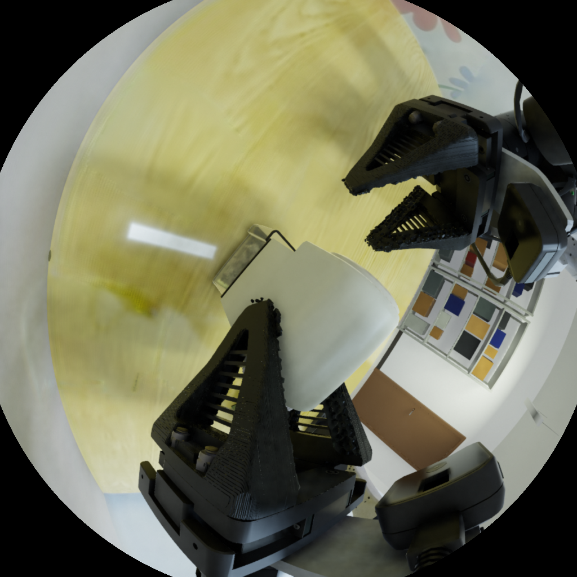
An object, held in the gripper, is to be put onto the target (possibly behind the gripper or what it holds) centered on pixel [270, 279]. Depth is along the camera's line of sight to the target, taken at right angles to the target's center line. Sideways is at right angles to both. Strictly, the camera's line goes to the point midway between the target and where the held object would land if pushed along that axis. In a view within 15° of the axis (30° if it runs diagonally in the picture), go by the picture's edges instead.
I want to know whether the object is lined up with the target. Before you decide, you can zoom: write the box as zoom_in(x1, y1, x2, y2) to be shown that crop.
zoom_in(120, 130, 390, 400)
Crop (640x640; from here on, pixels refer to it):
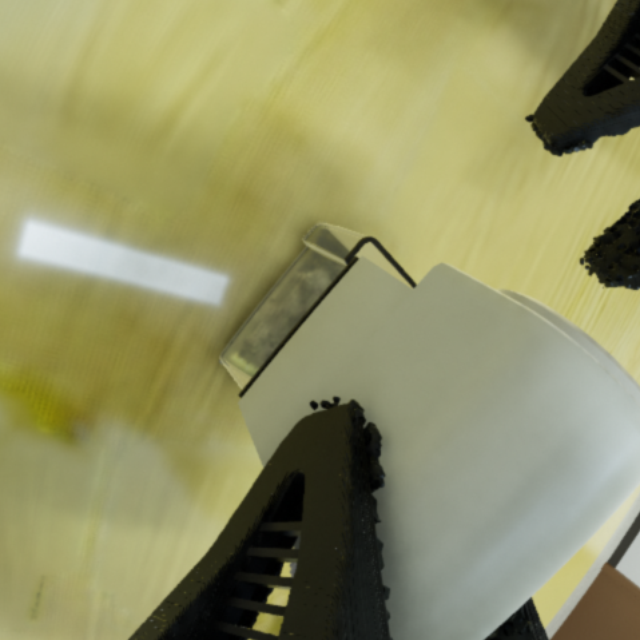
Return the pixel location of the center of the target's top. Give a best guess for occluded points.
(355,355)
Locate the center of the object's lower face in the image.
(357,373)
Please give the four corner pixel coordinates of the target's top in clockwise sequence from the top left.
(370,230), (452,322), (344,457), (237,395)
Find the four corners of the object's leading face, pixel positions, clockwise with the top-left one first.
(358,252), (461,351), (357,468), (235,398)
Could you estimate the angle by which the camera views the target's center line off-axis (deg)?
40°
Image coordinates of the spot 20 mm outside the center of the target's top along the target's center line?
(393,385)
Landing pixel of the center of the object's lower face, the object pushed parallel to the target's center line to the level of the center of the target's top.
(341,360)
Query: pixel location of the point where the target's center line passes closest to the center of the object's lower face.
(371,367)
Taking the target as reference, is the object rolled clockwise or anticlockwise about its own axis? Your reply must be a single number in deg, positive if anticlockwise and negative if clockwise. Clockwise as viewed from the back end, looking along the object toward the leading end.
1
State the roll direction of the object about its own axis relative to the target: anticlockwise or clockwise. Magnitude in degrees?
Anticlockwise, 1°
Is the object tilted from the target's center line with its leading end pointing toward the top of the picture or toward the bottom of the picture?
Up
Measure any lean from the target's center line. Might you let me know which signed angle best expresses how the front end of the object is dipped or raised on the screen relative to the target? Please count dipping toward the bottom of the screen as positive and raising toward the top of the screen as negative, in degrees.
-5°
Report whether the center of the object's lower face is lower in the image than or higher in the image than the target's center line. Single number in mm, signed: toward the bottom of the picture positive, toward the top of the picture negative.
3.7
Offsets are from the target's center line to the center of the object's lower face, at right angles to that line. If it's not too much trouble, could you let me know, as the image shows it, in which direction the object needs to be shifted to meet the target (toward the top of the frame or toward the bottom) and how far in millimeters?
Toward the top of the frame, 3.7 mm
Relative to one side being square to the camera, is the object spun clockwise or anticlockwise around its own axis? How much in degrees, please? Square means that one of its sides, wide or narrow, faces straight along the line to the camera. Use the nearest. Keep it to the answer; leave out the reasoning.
Anticlockwise, 10°
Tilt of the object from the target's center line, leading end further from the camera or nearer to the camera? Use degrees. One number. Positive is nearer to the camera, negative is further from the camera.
-6
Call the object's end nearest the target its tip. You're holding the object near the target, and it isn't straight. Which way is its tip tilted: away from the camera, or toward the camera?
away
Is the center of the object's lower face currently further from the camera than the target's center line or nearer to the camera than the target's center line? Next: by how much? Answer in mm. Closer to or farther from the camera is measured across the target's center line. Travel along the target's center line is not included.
Nearer, 2.9 mm
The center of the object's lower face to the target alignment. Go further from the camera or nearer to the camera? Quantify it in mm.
Further, 2.9 mm
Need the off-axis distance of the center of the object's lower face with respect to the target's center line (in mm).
4.8 mm
